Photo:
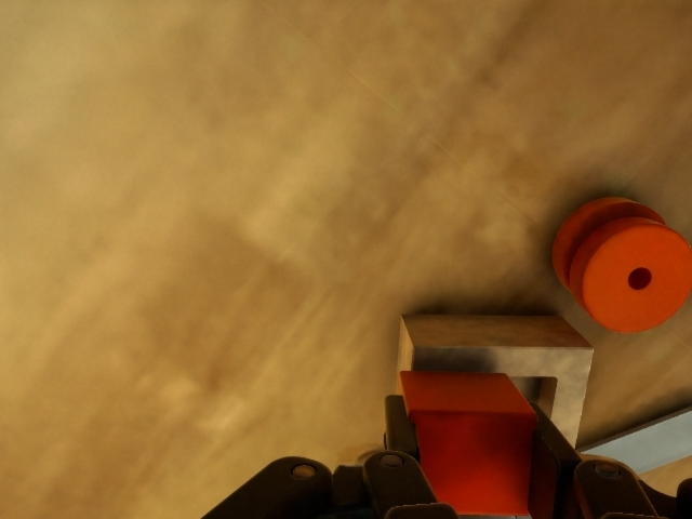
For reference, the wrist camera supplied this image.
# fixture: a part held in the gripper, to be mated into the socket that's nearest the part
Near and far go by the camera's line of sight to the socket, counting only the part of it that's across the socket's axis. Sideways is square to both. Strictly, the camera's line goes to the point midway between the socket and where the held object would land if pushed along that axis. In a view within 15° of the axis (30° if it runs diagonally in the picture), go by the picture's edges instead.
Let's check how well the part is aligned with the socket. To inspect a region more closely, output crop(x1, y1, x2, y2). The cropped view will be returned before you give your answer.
crop(270, 169, 620, 519)
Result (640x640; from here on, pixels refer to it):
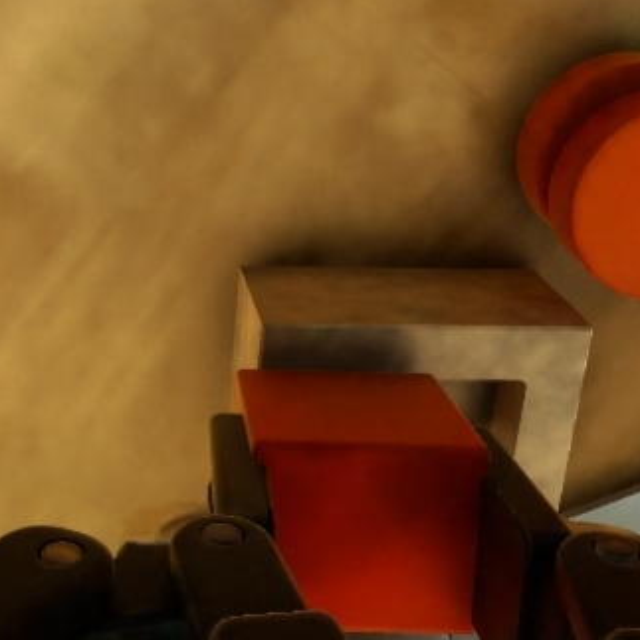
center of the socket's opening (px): [406, 464]
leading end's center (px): [330, 449]
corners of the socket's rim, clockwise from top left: [306, 378], [527, 380], [499, 545], [289, 545]
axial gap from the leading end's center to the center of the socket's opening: 4 mm
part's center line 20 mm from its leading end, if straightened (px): [361, 523]
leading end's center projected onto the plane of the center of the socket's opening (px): [325, 434]

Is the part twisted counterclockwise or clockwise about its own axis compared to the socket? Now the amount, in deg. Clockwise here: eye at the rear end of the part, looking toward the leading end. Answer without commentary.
1.1 deg counterclockwise

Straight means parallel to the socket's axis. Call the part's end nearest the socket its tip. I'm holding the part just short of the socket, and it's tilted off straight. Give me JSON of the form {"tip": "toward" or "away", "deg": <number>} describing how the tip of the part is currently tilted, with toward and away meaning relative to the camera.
{"tip": "away", "deg": 11.6}

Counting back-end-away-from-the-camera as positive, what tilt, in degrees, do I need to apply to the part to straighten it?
11.6 degrees

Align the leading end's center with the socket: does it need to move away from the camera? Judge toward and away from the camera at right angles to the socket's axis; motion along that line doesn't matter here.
yes

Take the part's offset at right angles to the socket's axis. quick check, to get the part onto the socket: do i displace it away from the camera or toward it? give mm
away from the camera, 12 mm
